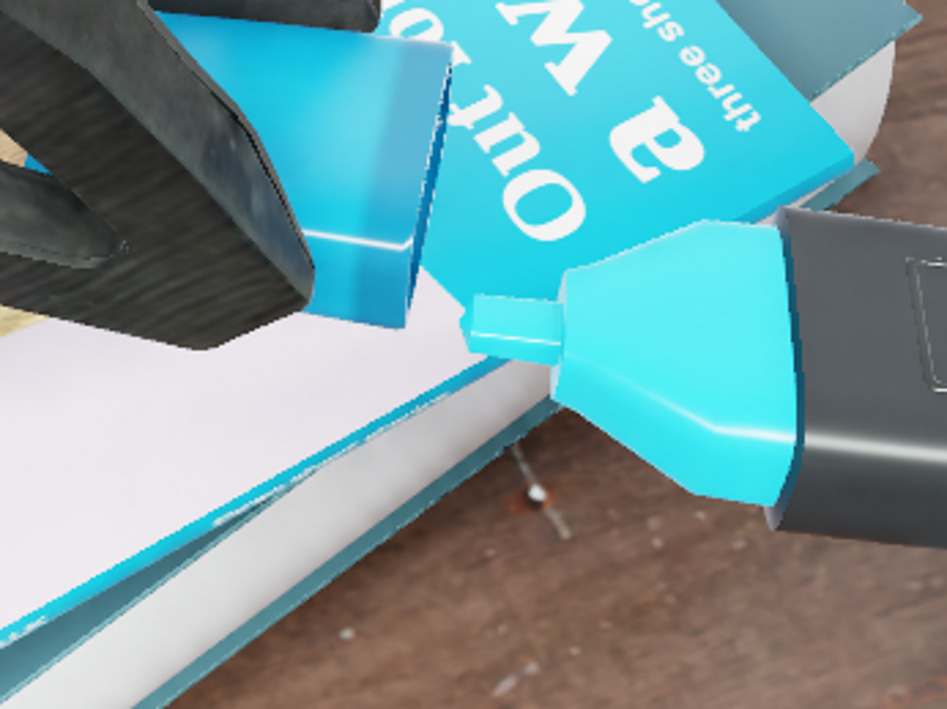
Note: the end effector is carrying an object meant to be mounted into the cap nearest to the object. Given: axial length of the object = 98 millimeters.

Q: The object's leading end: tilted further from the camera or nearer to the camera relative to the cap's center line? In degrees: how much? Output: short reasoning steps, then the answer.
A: If it were straight, the object would be seen about 88° from end-on
It's seen about 93° from end-on
Its rear end leans 93 - 88 = 5° further from the camera, so its leading end points nearer to the camera
So: 5° nearer
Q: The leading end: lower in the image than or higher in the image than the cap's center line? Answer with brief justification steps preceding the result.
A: Leading end at (458, 321), cap at (430, 182)
Gap along the axis ≈ 4.5 mm
Pushed straight in, it lands at (400, 313)
Its miss has a component of 133.5 px toward the bottom of the picture
Scale that way ≈ 12.26 px/mm
Offset = 133.5 / 12.26 = 10.9 mm
So: Lower
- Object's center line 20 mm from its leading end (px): (708, 353)
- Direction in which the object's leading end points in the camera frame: [-0.99, -0.13, -0.07]
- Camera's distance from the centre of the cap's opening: 16.7 cm
